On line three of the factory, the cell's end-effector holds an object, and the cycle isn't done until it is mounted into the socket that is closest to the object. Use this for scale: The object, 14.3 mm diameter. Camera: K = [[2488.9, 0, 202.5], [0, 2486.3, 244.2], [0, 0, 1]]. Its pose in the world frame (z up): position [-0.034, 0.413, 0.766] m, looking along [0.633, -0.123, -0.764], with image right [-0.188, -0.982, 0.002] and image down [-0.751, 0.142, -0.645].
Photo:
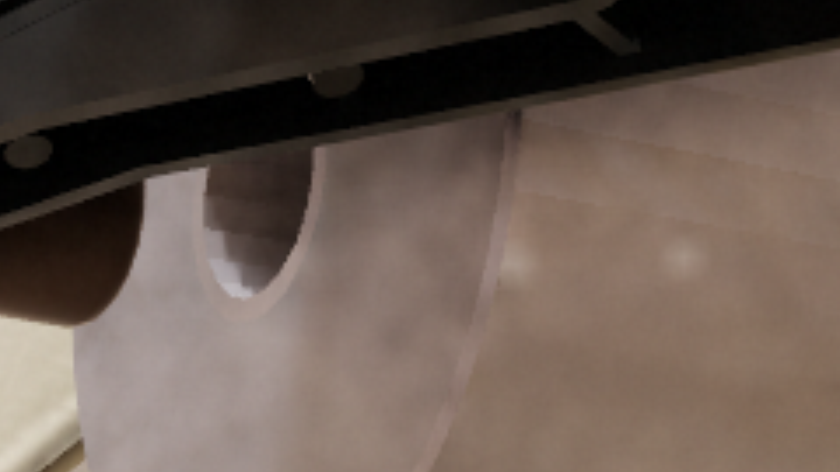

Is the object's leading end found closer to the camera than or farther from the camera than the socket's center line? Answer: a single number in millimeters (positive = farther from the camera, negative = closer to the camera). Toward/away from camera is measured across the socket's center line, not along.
3.3
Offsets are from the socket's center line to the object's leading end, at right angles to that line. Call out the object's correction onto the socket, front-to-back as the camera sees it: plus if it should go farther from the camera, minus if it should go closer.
-3.3 mm
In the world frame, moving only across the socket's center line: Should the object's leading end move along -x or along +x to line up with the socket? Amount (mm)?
+x, 0.6 mm
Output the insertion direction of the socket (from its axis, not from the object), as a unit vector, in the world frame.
[0.00, -0.91, -0.42]
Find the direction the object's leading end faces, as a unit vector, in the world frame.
[-0.01, -0.90, -0.43]
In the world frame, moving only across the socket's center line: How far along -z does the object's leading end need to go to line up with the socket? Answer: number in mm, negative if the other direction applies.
-4.9
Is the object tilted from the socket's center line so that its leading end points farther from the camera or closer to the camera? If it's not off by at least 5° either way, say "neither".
neither
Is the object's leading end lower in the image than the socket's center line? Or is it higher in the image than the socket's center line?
lower
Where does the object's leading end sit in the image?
(107, 223)
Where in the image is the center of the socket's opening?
(256, 182)
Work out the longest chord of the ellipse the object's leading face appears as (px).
214 px
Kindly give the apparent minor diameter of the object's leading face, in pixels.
86 px
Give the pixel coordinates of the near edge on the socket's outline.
(310, 190)
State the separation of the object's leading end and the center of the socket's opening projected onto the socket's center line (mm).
8.5 mm
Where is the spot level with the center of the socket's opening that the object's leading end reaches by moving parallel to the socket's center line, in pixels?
(223, 241)
